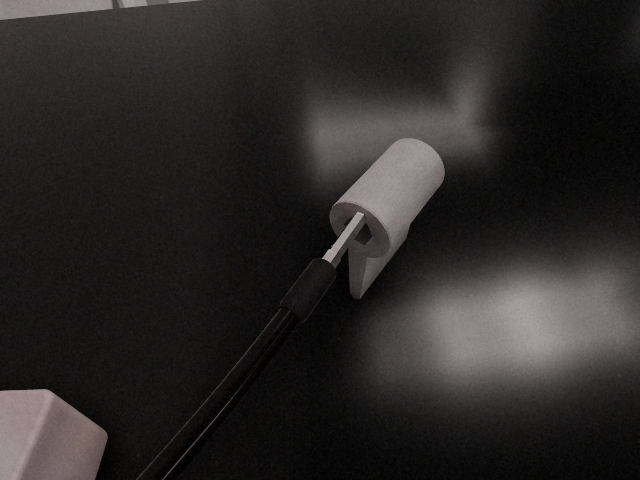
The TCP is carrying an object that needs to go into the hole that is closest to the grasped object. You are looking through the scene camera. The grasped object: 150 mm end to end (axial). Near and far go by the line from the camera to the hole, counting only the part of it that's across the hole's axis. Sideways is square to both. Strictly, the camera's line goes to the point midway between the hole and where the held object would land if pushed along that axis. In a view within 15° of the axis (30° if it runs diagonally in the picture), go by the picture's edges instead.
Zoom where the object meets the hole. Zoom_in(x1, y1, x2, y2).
zoom_in(260, 160, 420, 320)
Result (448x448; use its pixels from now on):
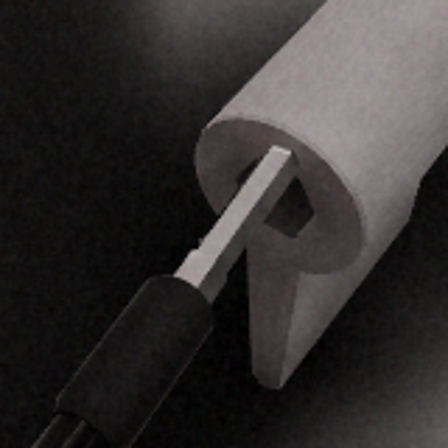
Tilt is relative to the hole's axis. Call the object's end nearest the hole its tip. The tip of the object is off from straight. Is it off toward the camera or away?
away
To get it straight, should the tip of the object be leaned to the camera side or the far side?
Lean it 2.7° to the camera side.
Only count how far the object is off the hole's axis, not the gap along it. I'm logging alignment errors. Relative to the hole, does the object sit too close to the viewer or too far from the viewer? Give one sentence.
It sits too close to the viewer.
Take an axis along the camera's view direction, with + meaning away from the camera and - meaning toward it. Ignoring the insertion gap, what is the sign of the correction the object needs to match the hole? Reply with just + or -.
+
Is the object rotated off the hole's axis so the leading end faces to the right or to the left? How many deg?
3.7° left
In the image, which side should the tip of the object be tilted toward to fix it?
Right
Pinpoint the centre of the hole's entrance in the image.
[275, 199]
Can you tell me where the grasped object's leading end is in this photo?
[286, 155]
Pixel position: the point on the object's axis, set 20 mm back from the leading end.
[180, 296]
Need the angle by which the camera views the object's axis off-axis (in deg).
50.2
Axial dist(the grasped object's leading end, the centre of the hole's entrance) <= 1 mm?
yes
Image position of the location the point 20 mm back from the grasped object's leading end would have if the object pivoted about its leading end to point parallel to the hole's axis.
[165, 291]
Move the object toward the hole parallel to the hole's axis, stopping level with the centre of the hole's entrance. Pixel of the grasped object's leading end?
[289, 152]
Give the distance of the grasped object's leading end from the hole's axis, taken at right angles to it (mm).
8
